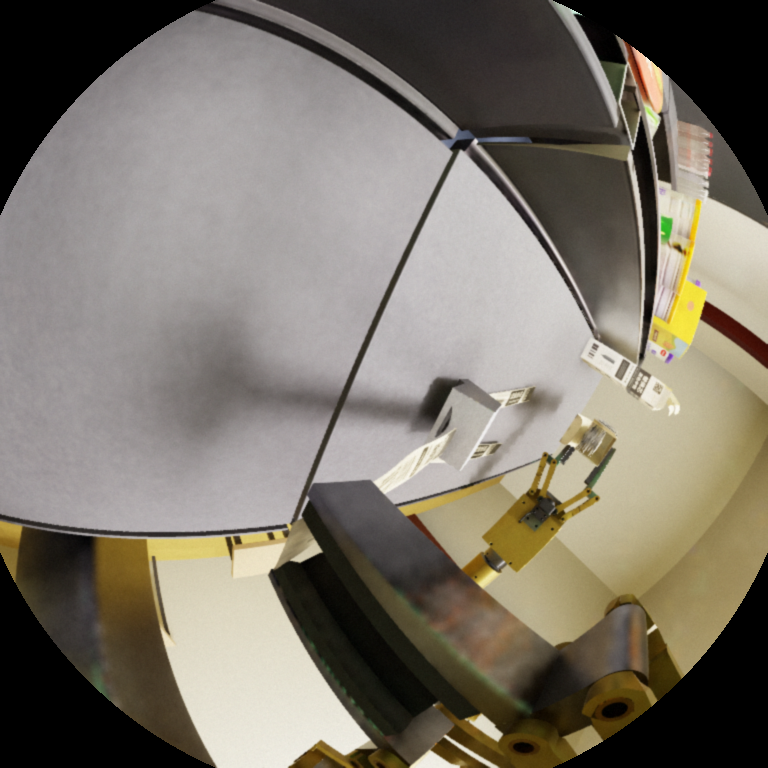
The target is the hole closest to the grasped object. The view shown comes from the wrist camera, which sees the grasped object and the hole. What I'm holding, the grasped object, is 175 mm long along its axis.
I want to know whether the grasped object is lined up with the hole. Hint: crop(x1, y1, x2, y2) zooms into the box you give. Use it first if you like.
crop(370, 390, 510, 530)
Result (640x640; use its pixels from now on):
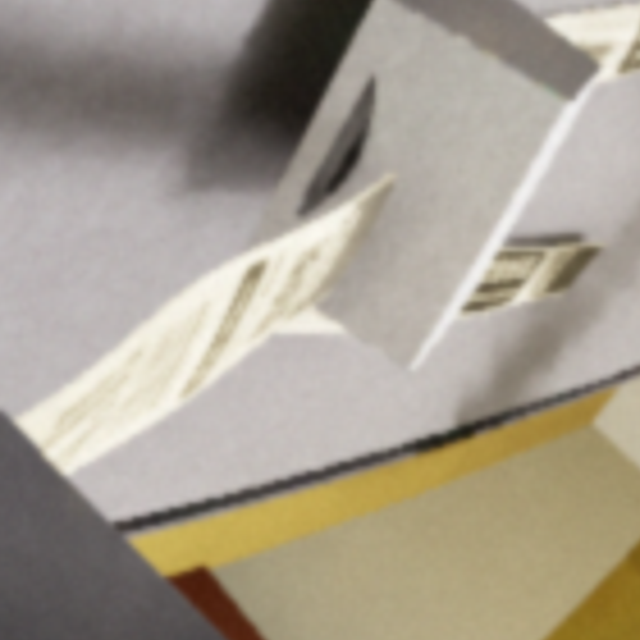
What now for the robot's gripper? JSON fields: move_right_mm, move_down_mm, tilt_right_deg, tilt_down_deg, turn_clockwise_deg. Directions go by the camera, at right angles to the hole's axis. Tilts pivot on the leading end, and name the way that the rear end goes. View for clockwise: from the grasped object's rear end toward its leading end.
{"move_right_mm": -7.3, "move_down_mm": -12.2, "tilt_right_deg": -3, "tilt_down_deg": 5, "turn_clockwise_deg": 0}
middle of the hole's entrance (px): (344, 153)
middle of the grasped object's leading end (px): (365, 234)
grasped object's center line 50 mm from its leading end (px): (273, 303)
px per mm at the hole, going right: 5.2
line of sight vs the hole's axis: 23.2°
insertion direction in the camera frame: [0.52, -0.09, 0.85]
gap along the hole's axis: 7.9 mm
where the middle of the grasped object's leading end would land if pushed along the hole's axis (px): (379, 222)
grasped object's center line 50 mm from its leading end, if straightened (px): (254, 328)
